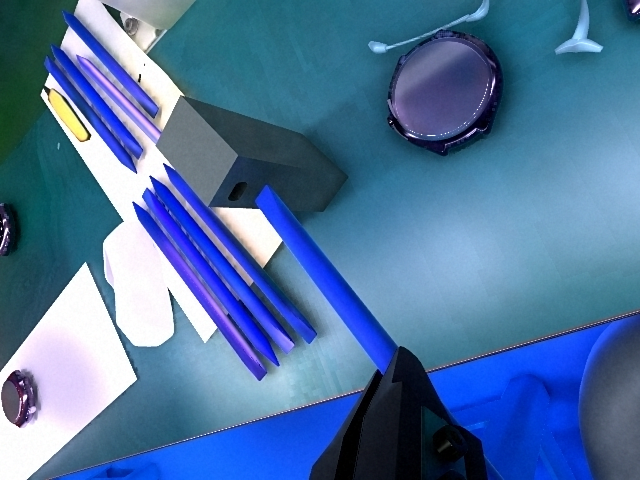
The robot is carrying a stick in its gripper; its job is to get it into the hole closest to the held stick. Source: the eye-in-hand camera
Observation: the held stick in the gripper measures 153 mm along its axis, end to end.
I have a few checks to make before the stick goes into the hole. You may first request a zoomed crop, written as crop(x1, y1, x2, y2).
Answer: crop(200, 140, 300, 240)
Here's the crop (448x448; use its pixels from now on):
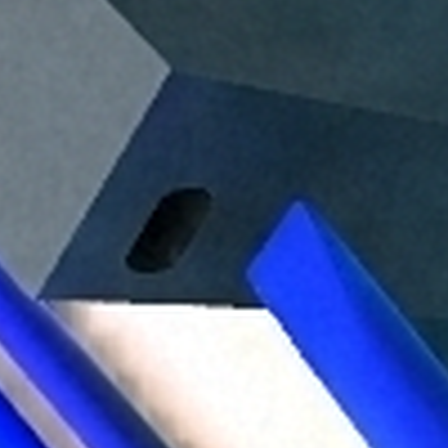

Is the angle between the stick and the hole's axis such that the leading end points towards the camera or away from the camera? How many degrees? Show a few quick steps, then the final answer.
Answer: If it were straight, the stick would be seen about 58° from end-on
It's seen about 52° from end-on
Its back end leans 58 - 52 = 6° towards the camera, so its leading end points away from the camera
=> away, 6°

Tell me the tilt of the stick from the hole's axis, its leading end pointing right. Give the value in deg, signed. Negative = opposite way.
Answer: 5

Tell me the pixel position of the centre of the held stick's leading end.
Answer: [274, 236]

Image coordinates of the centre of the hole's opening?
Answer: [169, 231]

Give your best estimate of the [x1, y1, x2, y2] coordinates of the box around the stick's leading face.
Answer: [241, 195, 306, 276]

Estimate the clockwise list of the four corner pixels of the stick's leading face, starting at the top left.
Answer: [296, 195], [306, 198], [252, 276], [241, 273]

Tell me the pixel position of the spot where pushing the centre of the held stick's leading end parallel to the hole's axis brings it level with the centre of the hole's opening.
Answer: [222, 181]
